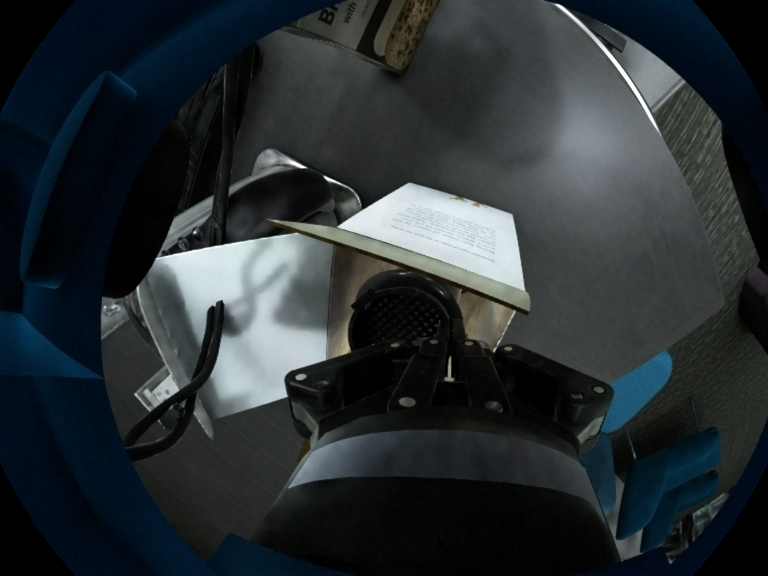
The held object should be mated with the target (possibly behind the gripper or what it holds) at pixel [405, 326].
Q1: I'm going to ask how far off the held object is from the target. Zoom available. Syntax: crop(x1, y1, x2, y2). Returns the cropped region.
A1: crop(340, 240, 510, 410)
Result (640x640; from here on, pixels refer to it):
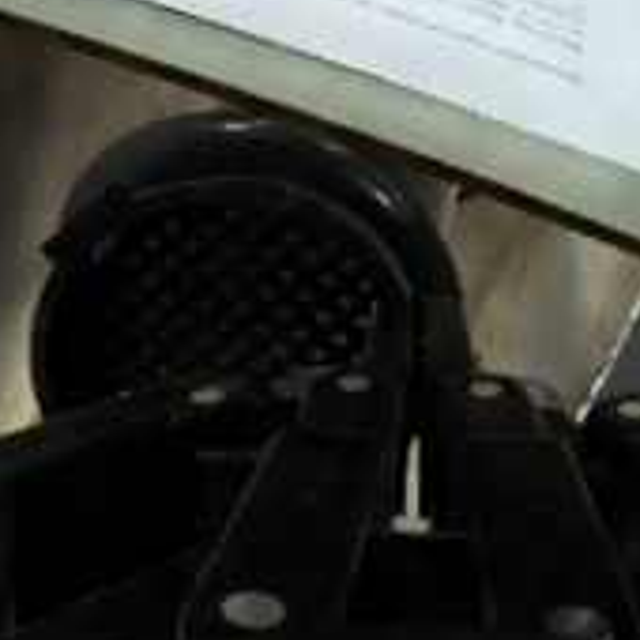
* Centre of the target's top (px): [248, 324]
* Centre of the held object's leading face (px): [243, 340]
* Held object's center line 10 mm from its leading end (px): [226, 363]
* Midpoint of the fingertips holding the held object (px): [416, 353]
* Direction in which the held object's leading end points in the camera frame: [0.35, -0.27, 0.90]
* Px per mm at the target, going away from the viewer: 3.9
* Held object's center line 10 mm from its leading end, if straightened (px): [226, 375]
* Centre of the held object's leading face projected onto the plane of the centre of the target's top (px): [262, 302]
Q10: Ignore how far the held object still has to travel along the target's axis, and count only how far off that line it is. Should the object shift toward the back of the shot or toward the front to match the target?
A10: Toward the back
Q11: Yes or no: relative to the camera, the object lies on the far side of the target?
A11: No
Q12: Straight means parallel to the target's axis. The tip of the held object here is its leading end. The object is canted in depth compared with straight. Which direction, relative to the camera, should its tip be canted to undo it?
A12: Toward the camera
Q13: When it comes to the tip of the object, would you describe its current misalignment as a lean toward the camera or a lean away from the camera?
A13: Away
